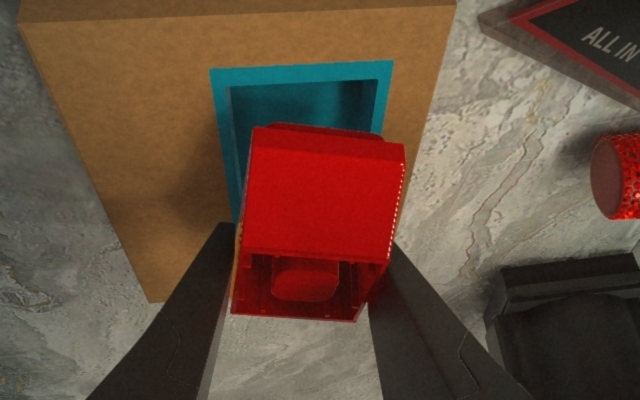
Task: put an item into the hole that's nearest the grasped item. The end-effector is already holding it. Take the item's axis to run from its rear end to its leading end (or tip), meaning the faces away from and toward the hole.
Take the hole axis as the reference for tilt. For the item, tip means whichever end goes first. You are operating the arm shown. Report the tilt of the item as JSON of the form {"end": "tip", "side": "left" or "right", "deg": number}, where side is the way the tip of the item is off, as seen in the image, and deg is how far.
{"end": "tip", "side": "right", "deg": 5}
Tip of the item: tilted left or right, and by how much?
Right by 5°
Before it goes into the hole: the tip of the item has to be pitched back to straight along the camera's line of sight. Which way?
Toward the lens
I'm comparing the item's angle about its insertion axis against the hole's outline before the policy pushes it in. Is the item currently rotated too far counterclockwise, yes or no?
No.
